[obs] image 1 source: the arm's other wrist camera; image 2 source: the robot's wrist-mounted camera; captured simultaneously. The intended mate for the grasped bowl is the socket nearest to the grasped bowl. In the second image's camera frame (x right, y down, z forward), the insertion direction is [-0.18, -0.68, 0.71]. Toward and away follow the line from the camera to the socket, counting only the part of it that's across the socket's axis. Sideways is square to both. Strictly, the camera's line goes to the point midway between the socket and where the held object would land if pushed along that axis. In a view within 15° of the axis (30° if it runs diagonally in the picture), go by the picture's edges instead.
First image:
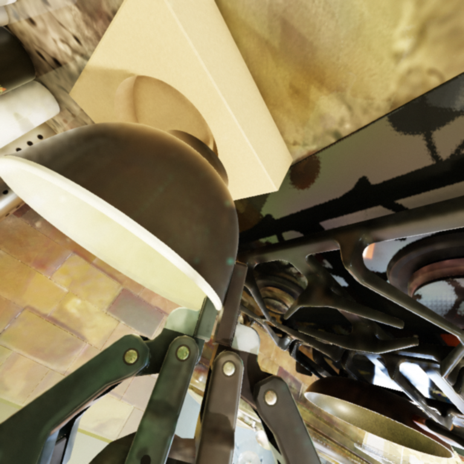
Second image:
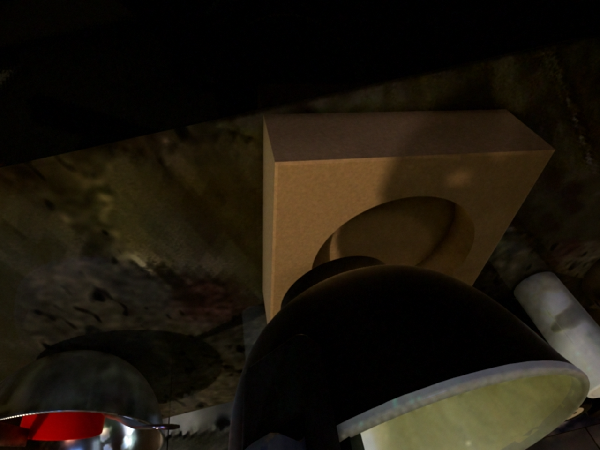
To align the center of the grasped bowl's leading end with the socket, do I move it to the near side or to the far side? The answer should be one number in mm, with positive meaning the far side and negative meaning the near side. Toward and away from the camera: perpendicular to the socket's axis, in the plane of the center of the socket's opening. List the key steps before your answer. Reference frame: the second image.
The second image: leading end at (337, 298), socket at (393, 261)
The first image: leading end at (192, 167), socket at (166, 141)
Let g be the gap along the axis, d the offset away from the second image's camera, and s the offset to the right in the second image
s ≈ -30.9 mm
In the second image it looks 4.7 mm out along the axis: 0.82 g + 0.58 d + 0.05 s = 4.7
In the first image it looks 20.9 mm across the axis (down is positive): -0.96 d + 0.29 s = 20.9
Solving: g = 29.6 mm, d = -31.1 mm
=> 31.1

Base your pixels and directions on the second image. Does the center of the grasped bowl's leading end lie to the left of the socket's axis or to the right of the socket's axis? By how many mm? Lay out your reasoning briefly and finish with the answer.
Leading end at (337, 298), socket at (393, 261)
Gap along the axis ≈ 29.9 mm
Pushed straight in, it lands at (322, 248)
Its miss has a component of 60.5 px left
Scale that way ≈ 1.96 px/mm
Offset = 60.5 / 1.96 = 30.9 mm
=> left, 30.9 mm

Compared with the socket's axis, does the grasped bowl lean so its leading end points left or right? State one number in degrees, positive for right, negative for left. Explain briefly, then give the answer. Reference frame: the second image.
Leading end at (337, 298)
50 mm back along its center line: (387, 413)
If it were straight, that would be at (374, 418)
The difference has a component of 13.4 px right
At about 2.93 px/mm, that's 13.4 / 2.93 = 4.6 mm
Its back end leans asin(4.6 / 50) = 5° that way, so its leading end points left
=> -5

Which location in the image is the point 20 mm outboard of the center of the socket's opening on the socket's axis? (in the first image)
(150, 156)

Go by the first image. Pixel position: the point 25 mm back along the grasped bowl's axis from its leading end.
(168, 195)

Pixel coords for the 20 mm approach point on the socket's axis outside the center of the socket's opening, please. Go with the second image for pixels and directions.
(407, 291)

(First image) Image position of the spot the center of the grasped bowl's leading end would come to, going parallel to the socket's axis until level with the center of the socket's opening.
(214, 141)

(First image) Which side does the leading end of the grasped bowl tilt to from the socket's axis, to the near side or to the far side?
near side

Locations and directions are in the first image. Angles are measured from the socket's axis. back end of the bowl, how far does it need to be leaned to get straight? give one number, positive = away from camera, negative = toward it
-5°
